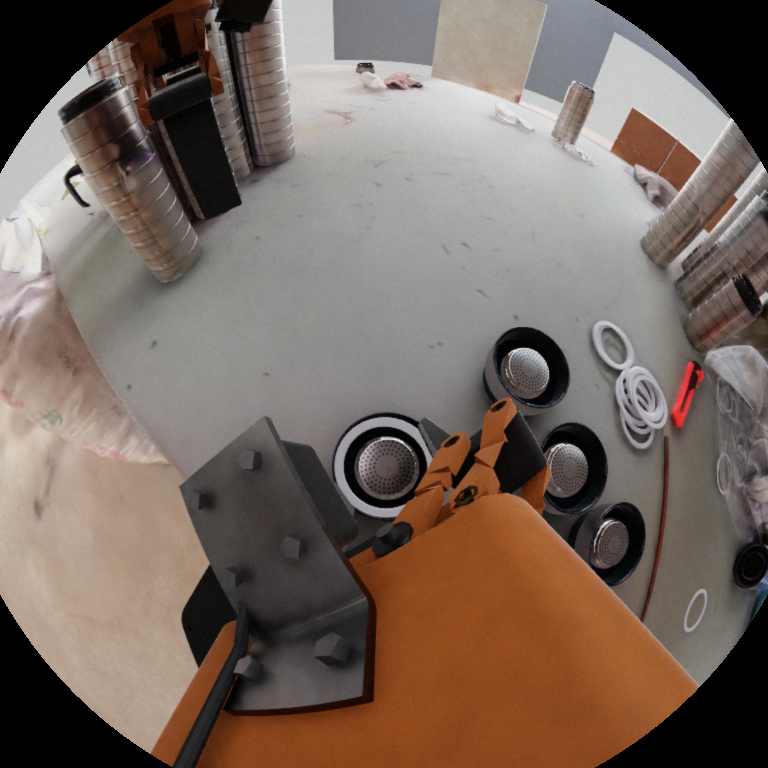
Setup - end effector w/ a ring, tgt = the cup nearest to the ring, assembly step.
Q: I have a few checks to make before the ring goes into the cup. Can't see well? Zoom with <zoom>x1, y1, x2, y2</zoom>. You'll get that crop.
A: <zoom>260, 360, 490, 590</zoom>
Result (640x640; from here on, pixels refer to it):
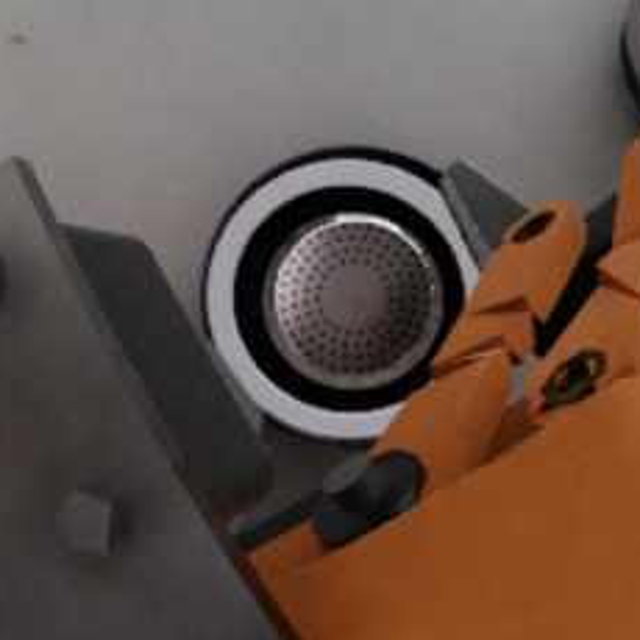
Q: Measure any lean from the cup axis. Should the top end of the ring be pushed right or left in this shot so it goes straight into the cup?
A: Right.
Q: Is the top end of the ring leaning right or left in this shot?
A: Left.
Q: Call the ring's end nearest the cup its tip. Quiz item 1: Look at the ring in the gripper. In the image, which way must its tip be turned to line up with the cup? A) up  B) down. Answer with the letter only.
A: B
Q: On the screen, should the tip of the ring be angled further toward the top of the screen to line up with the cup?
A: No
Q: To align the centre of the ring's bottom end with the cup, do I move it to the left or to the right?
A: Right
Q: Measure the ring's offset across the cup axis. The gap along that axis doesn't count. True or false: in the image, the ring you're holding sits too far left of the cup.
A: True
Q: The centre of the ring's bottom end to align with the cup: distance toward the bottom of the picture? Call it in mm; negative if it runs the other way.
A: -3
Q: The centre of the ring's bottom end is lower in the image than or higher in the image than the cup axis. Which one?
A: Lower
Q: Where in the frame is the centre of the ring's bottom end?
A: (347, 301)
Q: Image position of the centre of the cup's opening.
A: (356, 293)
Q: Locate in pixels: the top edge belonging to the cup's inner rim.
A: (356, 150)
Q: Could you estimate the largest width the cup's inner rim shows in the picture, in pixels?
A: 294
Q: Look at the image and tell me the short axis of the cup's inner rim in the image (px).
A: 288
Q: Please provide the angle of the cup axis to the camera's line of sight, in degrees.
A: 6.4
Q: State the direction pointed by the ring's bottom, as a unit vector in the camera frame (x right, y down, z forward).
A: [0.13, 0.10, 0.99]
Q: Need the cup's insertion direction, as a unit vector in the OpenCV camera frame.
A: [-0.04, 0.36, 0.93]
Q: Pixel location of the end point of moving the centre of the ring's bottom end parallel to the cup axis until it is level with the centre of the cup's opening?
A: (345, 305)
